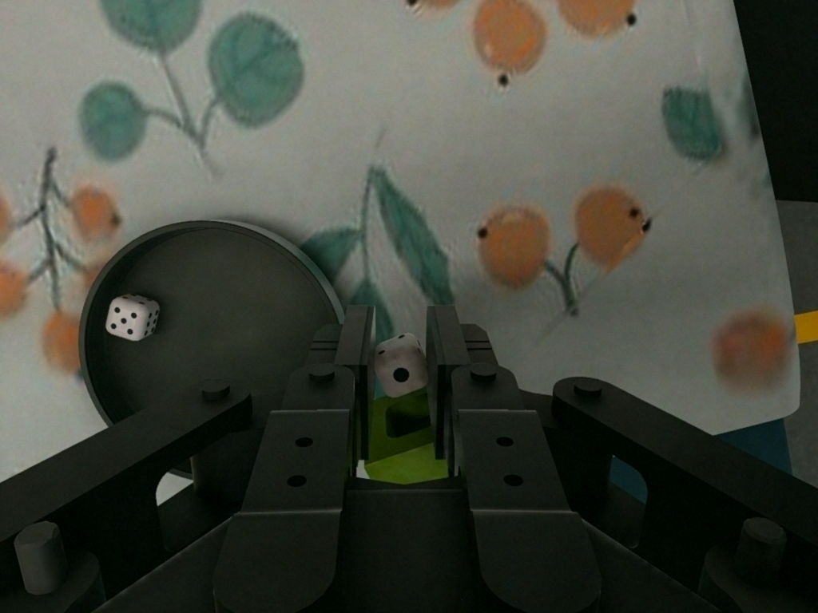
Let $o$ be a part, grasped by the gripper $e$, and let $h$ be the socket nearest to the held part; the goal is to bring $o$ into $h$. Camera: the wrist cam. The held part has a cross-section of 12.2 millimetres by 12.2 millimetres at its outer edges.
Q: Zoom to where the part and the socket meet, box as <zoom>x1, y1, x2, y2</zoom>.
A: <zoom>340, 320, 500, 480</zoom>
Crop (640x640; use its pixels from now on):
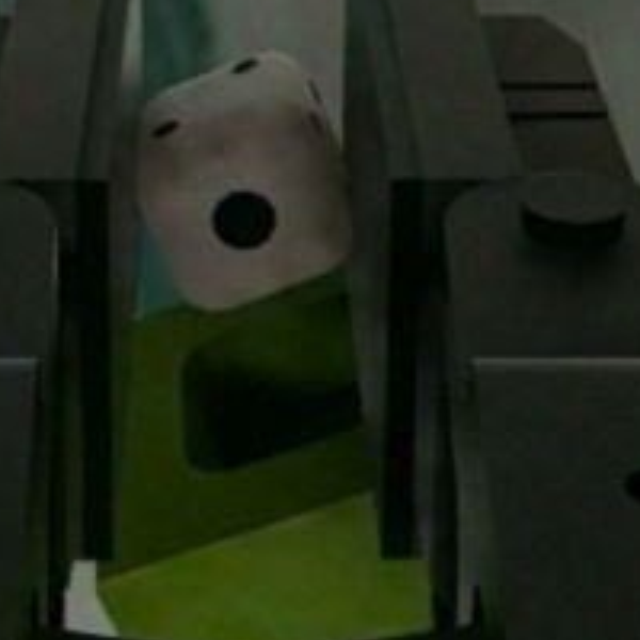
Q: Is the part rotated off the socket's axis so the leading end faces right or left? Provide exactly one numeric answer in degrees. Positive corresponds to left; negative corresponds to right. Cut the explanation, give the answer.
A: 0
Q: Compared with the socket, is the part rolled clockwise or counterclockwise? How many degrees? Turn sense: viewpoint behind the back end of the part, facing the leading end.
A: Counterclockwise, 1°
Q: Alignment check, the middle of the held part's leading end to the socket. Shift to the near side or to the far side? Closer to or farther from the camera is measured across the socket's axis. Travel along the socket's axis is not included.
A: Near side
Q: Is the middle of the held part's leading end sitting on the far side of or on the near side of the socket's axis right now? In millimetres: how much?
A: Far side, 3 mm
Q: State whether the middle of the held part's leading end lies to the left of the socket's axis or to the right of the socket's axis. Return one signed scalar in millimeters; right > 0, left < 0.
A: 3
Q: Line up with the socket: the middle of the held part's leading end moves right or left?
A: Left
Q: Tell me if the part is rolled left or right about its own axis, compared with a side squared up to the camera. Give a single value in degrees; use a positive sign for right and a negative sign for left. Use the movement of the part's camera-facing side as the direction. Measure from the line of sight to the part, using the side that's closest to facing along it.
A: -9
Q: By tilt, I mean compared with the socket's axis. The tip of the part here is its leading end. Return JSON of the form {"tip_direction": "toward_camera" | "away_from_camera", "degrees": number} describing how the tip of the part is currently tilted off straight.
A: {"tip_direction": "toward_camera", "degrees": 10}
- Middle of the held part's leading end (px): [280, 260]
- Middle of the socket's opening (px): [284, 378]
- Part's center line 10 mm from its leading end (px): [219, 127]
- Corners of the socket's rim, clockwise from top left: [179, 347], [377, 279], [399, 413], [185, 485]
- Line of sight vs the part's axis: 66°
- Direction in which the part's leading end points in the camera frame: [0.39, 0.87, 0.30]
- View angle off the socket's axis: 54°
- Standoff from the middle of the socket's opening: 6 mm
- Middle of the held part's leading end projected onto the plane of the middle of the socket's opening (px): [315, 336]
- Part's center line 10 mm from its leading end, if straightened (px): [224, 138]
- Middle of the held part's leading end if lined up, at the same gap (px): [249, 303]
